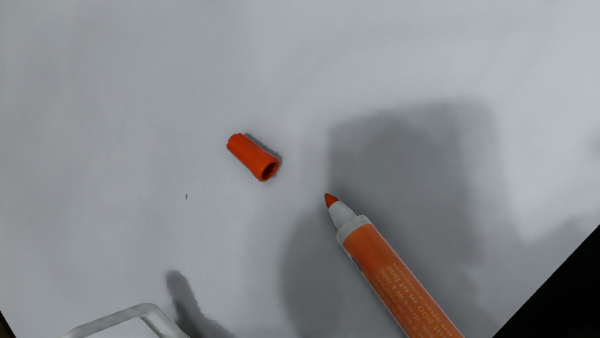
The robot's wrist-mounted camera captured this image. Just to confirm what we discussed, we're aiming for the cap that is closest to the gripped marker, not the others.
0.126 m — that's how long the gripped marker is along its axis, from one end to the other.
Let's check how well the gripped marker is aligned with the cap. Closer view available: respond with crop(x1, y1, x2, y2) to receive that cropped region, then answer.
crop(200, 90, 390, 280)
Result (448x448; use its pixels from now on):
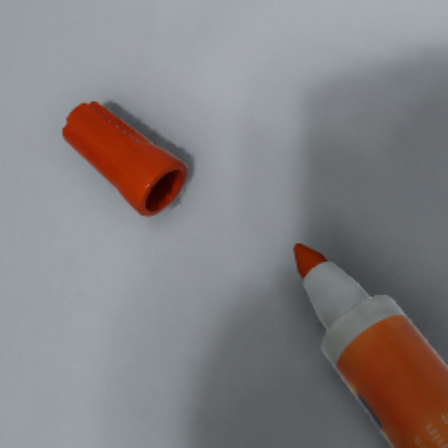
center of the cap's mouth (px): (164, 190)
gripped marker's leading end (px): (295, 244)
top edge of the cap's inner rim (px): (180, 170)
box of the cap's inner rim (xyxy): [145, 169, 182, 211]
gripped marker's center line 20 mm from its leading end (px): (351, 317)
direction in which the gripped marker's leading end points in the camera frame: [-0.49, -0.65, 0.58]
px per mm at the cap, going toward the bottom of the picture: 4.6
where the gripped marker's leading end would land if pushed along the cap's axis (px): (186, 157)
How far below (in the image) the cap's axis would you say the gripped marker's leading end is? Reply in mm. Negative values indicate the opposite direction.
-8.7
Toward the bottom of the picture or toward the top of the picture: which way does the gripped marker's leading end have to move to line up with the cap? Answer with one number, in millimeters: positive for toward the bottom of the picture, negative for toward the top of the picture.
+8.7
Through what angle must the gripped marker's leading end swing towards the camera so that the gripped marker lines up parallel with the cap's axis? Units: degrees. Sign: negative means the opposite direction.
+14
